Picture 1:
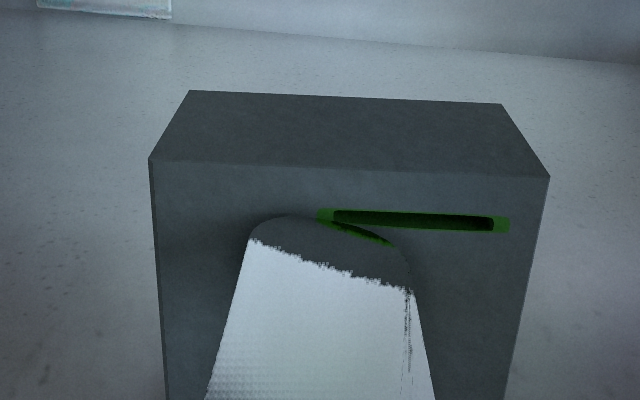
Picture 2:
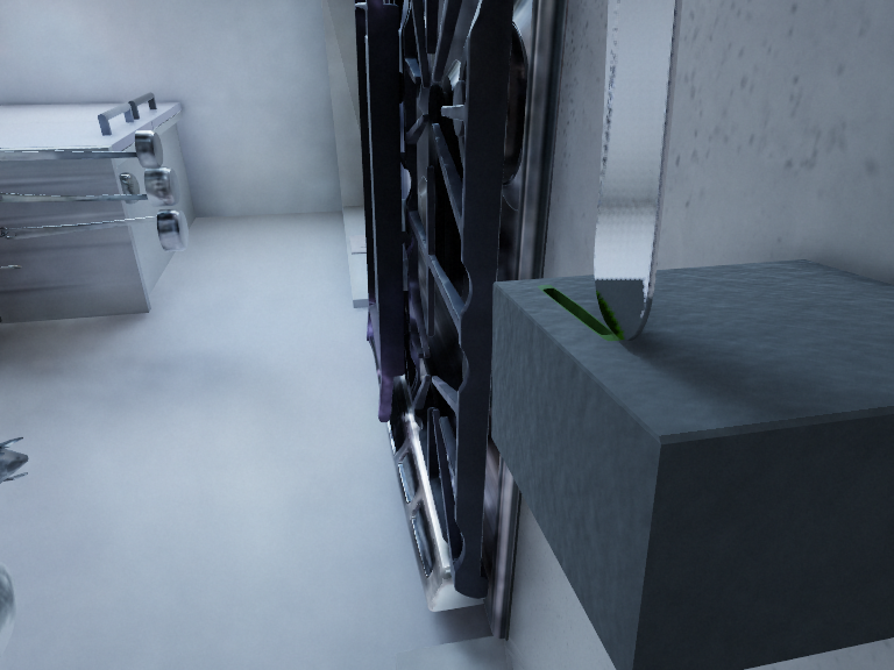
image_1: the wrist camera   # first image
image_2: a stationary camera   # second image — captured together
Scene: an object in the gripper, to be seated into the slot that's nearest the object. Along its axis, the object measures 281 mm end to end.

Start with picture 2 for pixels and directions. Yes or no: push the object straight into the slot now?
No. Shift the object 7.5 mm left and 13.5 mm away from the camera. Then push it straight in.

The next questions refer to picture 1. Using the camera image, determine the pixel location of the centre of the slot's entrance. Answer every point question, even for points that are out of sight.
x=413, y=220

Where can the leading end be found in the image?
x=330, y=222

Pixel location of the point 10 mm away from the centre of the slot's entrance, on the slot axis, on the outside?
x=419, y=247

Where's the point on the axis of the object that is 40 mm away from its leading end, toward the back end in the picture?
x=327, y=357

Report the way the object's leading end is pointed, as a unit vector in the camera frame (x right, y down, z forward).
[0.02, -0.42, 0.91]

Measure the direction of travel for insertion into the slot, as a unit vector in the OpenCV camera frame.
[0.02, -0.45, 0.90]

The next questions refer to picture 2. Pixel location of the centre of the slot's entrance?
x=574, y=308

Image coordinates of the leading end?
x=614, y=331

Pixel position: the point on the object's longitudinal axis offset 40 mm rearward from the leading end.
x=632, y=81

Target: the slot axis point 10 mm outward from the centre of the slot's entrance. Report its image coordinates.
x=577, y=259

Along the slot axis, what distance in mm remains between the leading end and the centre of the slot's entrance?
0.6 mm

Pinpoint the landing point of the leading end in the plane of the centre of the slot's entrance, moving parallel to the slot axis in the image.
x=614, y=334

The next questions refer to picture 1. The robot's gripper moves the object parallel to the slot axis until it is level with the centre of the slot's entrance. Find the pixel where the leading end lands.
x=330, y=221
